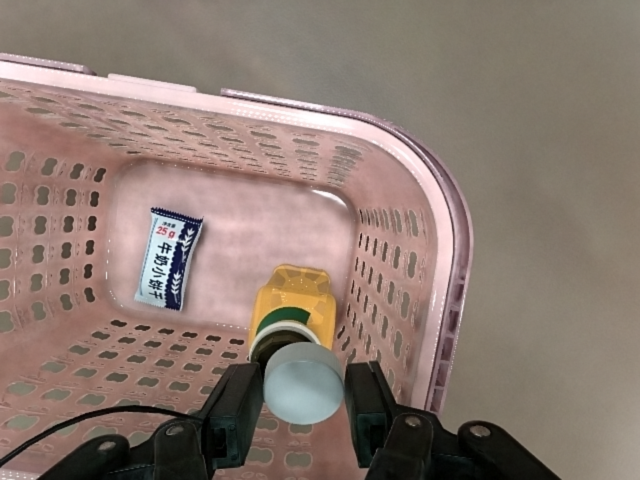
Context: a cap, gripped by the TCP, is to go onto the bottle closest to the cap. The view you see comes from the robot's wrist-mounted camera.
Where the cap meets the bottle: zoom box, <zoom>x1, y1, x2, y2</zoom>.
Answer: <zoom>230, 310, 390, 470</zoom>
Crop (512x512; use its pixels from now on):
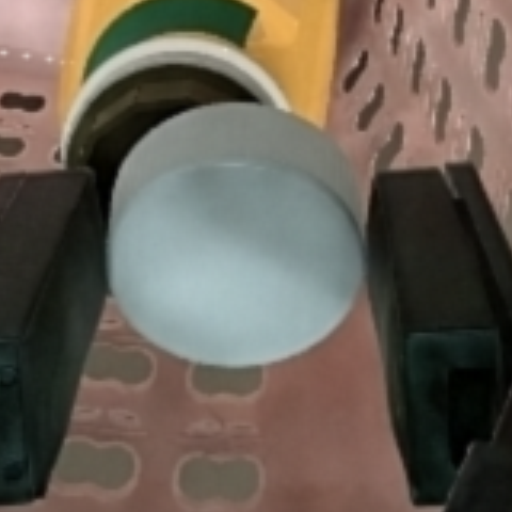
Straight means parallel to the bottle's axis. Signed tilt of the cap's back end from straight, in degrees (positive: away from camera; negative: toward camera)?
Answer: +13°
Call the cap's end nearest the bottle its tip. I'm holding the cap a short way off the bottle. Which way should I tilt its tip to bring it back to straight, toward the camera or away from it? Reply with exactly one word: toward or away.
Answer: away
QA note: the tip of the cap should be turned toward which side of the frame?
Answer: Right
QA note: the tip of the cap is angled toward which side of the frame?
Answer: Left
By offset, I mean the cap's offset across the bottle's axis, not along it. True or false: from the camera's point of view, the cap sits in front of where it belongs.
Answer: True
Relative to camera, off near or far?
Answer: Near
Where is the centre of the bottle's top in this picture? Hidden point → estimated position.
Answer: (171, 196)
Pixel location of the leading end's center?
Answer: (237, 207)
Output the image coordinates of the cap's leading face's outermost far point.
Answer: (221, 304)
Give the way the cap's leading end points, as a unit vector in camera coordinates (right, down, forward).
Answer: [-0.02, -0.31, 0.95]
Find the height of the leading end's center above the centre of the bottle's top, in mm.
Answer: 6
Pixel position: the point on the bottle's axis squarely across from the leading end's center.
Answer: (168, 215)
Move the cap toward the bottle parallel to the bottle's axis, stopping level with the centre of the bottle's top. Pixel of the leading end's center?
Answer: (239, 189)
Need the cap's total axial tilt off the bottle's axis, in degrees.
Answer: 13
